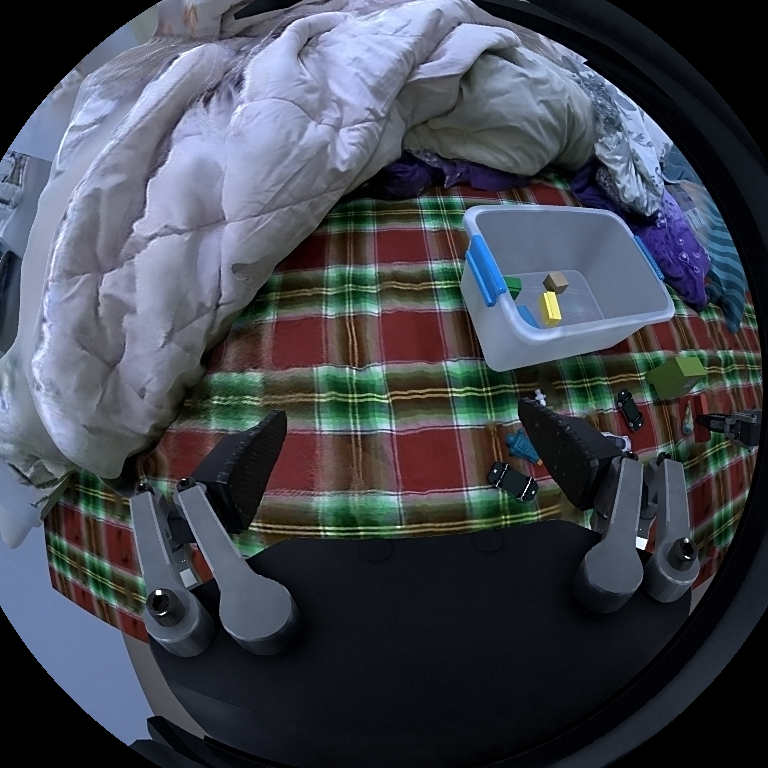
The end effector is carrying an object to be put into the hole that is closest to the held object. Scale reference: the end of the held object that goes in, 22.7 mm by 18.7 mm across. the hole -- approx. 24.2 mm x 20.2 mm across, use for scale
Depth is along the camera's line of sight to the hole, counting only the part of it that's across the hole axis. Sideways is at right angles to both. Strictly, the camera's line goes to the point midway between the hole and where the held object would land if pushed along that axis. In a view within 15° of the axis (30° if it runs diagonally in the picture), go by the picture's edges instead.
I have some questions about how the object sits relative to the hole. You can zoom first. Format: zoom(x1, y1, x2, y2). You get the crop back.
zoom(640, 360, 750, 470)
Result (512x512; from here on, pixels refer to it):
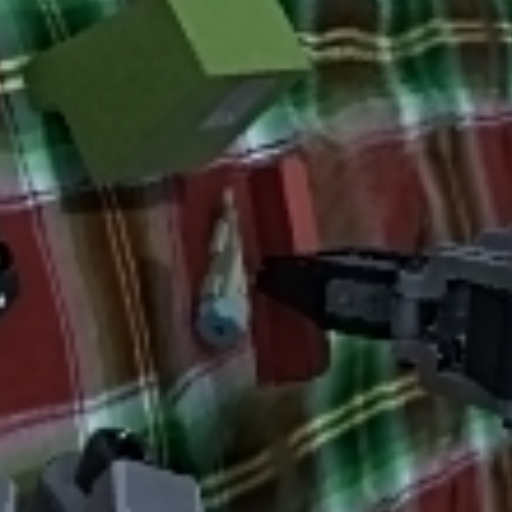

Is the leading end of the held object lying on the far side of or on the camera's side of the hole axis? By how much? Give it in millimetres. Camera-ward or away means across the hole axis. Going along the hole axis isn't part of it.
Can't tell exactly from this view: somewhere between 12.0 mm to the camera's side and 11.0 mm to the far side. A closer look or another angle would help.

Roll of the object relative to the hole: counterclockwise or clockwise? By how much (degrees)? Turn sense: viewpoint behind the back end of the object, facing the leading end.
Can't tell exactly from this view: probably between 19° clockwise and 14° counterclockwise. I'd look again from closer, or from another side.

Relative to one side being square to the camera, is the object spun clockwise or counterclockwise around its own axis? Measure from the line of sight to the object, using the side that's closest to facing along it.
Counterclockwise

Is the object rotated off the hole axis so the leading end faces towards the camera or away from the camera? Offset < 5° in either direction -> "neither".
Towards

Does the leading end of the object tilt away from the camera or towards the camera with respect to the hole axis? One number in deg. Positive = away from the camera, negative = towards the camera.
-10

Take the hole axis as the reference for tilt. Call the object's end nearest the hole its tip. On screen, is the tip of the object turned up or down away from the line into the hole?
up

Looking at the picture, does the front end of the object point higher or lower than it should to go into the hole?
higher

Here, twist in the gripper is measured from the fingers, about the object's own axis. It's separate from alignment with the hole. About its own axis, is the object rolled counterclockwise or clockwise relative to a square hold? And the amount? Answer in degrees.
Hard to tell from this view: probably between 25° clockwise and 8° counterclockwise. I'd look again from closer, or from another side.
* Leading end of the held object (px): (267, 165)
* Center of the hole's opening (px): (237, 104)
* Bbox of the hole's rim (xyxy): [200, 81, 274, 127]
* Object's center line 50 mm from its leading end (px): (291, 325)
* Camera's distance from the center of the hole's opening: 53.0 cm
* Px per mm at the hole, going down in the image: 2.8
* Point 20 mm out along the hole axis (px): (263, 158)
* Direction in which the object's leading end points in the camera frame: [-0.05, -0.97, 0.25]
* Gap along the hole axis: 23.2 mm
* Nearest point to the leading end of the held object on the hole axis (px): (267, 167)
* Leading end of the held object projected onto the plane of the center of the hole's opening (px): (237, 102)
